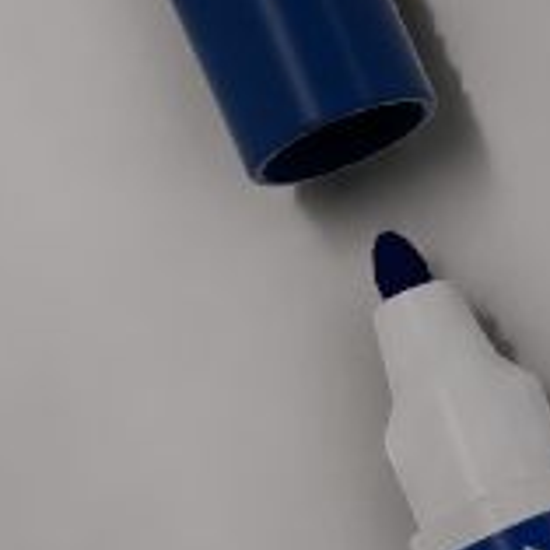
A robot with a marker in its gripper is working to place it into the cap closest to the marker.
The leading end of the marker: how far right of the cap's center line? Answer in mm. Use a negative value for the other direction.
0
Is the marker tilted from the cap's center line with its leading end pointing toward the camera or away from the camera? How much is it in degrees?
away, 2 degrees
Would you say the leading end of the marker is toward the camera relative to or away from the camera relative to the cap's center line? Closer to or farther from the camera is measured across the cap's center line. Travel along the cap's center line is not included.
away
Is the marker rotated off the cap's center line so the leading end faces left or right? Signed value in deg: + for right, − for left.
0
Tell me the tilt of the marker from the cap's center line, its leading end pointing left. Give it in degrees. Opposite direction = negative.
0
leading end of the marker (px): (383, 232)
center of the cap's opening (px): (344, 142)
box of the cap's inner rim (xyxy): [263, 102, 423, 182]
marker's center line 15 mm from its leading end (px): (456, 400)
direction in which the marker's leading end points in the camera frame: [-0.40, -0.90, 0.15]
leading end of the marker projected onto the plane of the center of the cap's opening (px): (348, 151)
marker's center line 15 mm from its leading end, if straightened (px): (457, 401)
